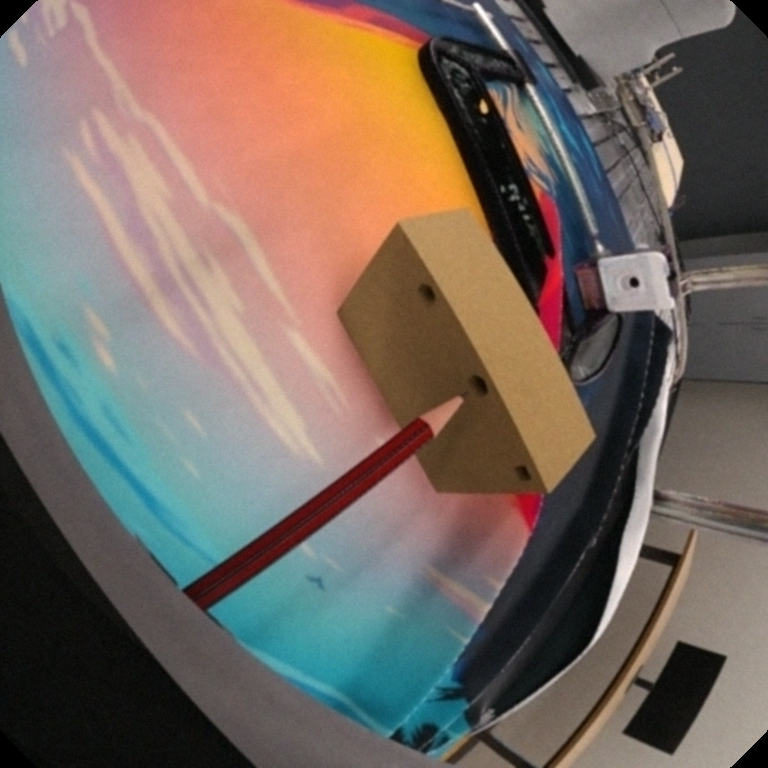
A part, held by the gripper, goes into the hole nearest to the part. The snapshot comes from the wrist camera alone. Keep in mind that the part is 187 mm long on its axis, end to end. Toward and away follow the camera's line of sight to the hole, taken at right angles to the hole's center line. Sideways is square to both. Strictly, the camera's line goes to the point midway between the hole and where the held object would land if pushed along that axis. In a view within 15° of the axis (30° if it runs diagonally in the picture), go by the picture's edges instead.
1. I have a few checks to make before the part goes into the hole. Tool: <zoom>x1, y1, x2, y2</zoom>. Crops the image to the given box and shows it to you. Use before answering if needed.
<zoom>380, 340, 510, 470</zoom>
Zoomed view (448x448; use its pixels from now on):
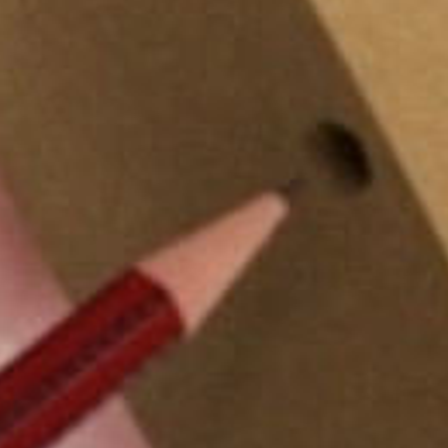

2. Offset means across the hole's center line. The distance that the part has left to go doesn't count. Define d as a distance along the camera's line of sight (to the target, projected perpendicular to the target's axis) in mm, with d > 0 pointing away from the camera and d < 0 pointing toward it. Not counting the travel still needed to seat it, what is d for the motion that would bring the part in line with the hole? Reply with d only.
2.2

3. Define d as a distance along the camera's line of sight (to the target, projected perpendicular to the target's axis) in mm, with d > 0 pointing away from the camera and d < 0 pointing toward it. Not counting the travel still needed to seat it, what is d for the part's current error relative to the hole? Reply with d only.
-2.2

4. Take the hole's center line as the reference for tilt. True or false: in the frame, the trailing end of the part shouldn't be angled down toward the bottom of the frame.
True
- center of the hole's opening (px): x=336, y=158
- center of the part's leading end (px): x=306, y=177
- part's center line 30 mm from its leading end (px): x=45, y=392
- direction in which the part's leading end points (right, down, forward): [0.73, -0.50, 0.46]
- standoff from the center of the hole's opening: 5.7 mm
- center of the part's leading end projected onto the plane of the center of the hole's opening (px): x=350, y=148
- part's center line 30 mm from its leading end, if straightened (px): x=25, y=361
